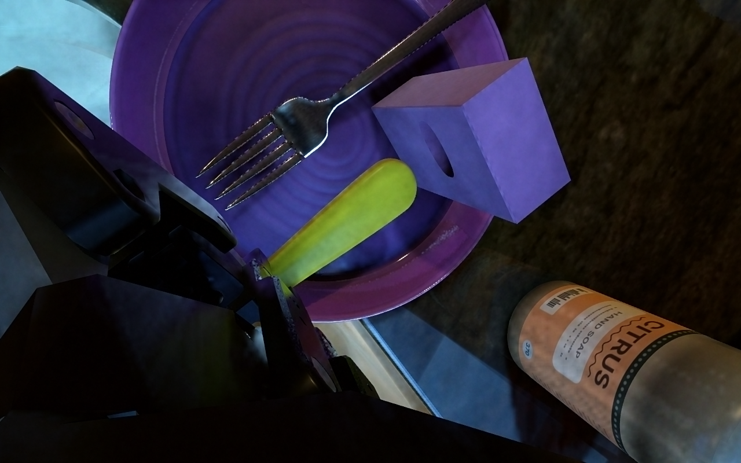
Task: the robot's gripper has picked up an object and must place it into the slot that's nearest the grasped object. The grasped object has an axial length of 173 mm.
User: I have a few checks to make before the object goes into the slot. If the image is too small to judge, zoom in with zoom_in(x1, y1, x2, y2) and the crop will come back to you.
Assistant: zoom_in(210, 50, 480, 320)
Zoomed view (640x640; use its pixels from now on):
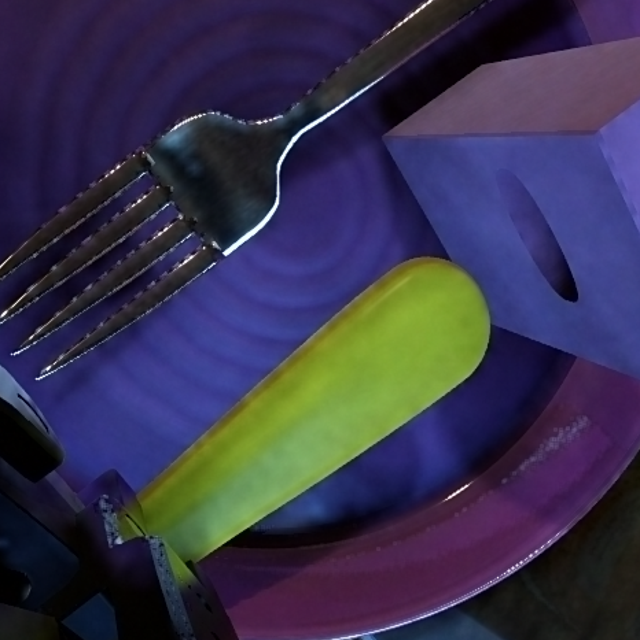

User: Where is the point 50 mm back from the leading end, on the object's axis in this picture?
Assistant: [239, 470]

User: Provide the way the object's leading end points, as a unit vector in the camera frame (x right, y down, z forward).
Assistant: [0.78, -0.61, 0.11]

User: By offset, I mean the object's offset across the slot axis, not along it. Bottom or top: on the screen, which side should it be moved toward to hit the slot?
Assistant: top

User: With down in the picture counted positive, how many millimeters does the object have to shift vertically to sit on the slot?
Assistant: -0.7 mm

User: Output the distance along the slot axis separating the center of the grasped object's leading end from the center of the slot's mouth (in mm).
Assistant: 14.2 mm

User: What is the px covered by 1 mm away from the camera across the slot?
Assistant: 2.2

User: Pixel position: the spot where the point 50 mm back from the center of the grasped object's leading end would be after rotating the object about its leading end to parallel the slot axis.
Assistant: [237, 468]

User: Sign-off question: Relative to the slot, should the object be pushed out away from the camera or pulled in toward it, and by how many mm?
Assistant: Out away from the camera, 1.6 mm

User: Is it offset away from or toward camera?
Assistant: Toward

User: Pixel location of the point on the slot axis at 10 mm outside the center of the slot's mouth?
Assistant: [492, 271]

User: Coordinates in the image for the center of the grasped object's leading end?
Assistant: [478, 287]

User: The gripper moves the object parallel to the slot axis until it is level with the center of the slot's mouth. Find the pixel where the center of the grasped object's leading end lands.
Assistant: [542, 238]

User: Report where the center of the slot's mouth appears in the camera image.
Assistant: [537, 237]

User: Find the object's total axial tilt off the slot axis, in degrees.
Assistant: 0.7°
